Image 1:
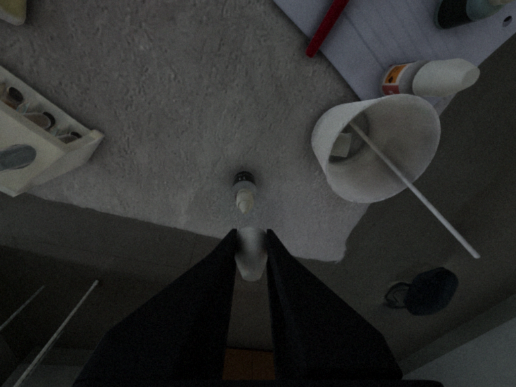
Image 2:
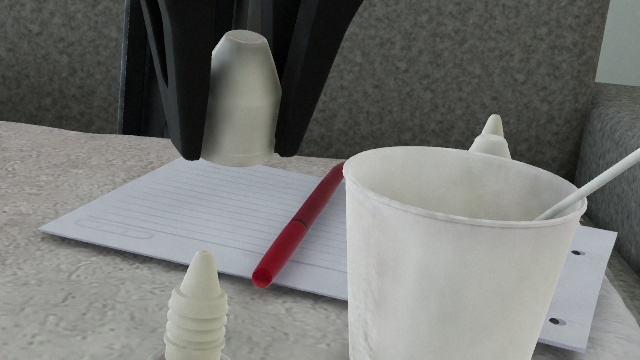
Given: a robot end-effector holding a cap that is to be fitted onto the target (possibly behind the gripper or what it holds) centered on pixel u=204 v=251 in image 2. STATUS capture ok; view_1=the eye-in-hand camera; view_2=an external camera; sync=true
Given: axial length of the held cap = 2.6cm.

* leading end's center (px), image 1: (251, 235)
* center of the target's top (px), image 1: (245, 212)
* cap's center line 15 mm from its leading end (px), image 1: (251, 258)
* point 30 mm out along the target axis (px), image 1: (245, 242)
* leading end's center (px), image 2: (229, 145)
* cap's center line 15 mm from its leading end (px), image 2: (239, 83)
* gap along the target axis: 24.8 mm
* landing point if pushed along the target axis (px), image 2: (220, 251)
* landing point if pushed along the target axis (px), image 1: (250, 212)
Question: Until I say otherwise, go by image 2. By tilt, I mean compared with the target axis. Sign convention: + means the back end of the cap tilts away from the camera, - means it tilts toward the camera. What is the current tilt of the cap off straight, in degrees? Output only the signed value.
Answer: -13
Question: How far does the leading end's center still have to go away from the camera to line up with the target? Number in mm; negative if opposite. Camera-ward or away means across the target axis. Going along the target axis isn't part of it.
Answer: -1.3
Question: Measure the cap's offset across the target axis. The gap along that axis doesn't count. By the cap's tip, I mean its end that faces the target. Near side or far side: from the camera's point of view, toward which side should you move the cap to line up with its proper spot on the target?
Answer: Near side
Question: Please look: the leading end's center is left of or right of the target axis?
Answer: right
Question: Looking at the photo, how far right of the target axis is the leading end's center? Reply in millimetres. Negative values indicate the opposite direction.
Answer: 3.5
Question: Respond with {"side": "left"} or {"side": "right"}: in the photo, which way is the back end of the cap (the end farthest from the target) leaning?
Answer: {"side": "right"}
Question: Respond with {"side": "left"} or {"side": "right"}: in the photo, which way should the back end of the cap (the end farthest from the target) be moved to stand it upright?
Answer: {"side": "left"}
